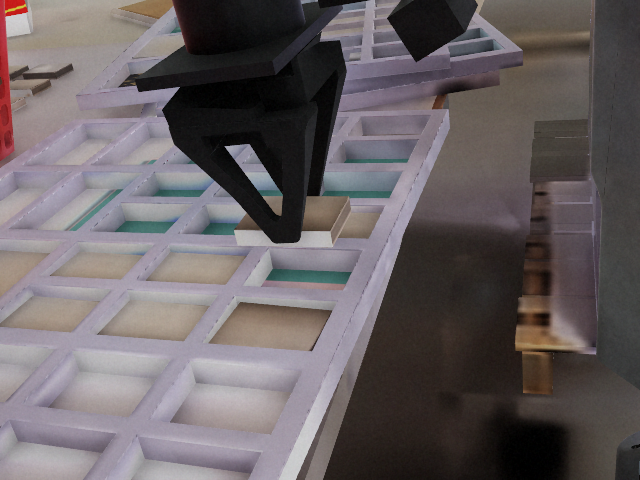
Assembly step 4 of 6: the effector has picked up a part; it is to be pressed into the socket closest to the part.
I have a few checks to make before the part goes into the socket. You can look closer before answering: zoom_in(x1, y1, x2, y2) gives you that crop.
zoom_in(200, 130, 430, 360)
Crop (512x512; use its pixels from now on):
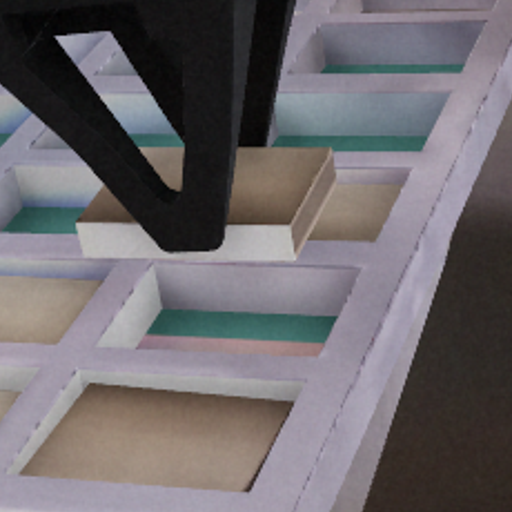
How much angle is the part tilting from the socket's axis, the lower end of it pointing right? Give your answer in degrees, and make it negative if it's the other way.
1
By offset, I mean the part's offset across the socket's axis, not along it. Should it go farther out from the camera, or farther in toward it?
Farther in toward the camera, 2.0 mm.
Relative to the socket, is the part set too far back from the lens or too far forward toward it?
Too far back from the lens, 2.0 mm.
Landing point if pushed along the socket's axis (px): (227, 303)
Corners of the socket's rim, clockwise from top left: (152, 261), (362, 269), (317, 357), (92, 345)
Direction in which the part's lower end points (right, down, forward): [0.15, 0.86, 0.48]
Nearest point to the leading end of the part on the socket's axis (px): (215, 223)
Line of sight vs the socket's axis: 60°
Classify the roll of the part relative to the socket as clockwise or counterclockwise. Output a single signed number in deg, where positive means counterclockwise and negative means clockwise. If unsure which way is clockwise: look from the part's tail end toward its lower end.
1
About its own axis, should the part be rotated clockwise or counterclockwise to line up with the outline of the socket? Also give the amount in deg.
Clockwise, 1°
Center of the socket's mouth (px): (230, 306)
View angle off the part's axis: 62°
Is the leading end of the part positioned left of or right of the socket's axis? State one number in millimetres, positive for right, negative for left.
-0.6
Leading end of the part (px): (212, 220)
